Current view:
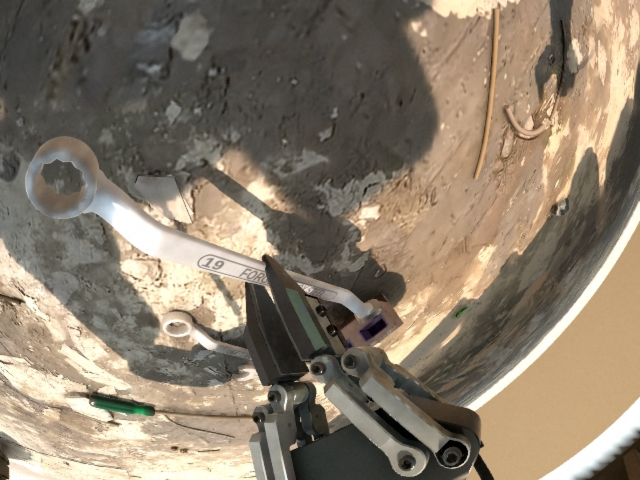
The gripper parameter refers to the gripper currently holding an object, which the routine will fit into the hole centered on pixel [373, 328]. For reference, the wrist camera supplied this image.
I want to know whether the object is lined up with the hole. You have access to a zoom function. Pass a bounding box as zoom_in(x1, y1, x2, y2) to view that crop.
zoom_in(310, 280, 410, 380)
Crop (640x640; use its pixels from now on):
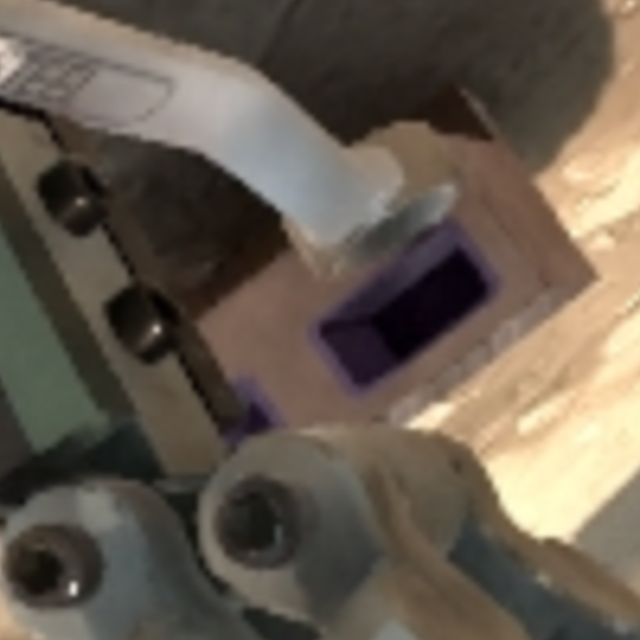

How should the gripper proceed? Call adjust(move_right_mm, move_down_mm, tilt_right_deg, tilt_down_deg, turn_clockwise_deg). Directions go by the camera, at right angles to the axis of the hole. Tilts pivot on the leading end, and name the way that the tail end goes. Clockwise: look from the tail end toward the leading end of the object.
adjust(-7.5, 16.9, 3, 3, 0)
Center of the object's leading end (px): (401, 205)
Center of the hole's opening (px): (403, 310)
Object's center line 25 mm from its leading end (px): (344, 195)
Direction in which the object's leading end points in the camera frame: [0.49, 0.29, 0.82]
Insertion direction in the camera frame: [0.44, 0.25, 0.86]

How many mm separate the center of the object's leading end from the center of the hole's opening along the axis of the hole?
Hard to tell at this size: roughly 15 to 46 mm. A closer look would settle it.
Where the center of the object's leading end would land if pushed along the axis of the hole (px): (445, 206)
